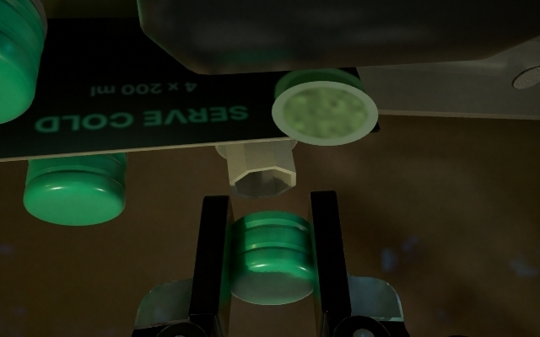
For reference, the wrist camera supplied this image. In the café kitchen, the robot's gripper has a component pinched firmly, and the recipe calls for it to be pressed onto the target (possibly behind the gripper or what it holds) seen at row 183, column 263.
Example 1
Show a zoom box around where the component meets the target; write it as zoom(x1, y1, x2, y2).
zoom(170, 127, 380, 337)
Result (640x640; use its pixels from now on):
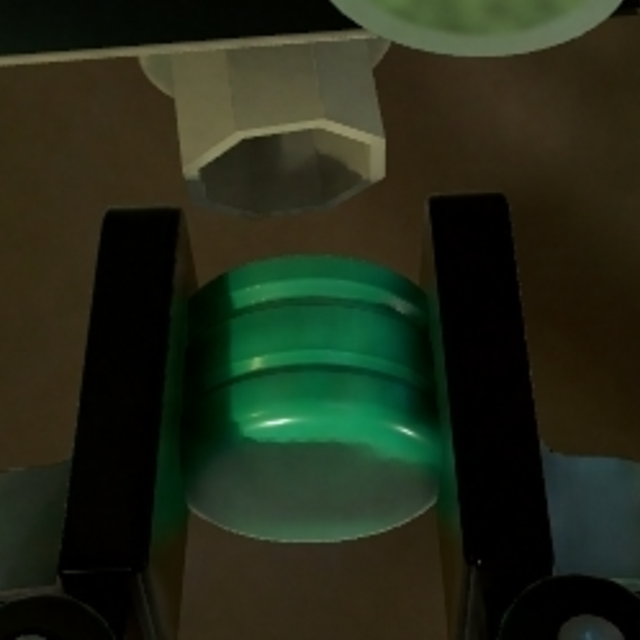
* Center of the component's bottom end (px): (308, 329)
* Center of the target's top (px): (286, 173)
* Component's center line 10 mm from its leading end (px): (310, 421)
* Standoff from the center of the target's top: 12.3 mm

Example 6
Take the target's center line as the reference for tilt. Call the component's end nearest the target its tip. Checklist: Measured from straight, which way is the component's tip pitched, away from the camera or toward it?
The tip is pitched 13° away from the camera.

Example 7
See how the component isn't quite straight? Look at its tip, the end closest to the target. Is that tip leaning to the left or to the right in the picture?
Right

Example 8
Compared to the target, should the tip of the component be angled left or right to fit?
Left.

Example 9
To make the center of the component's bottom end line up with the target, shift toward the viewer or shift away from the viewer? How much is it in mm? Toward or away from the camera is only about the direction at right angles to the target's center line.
Toward, 9.4 mm
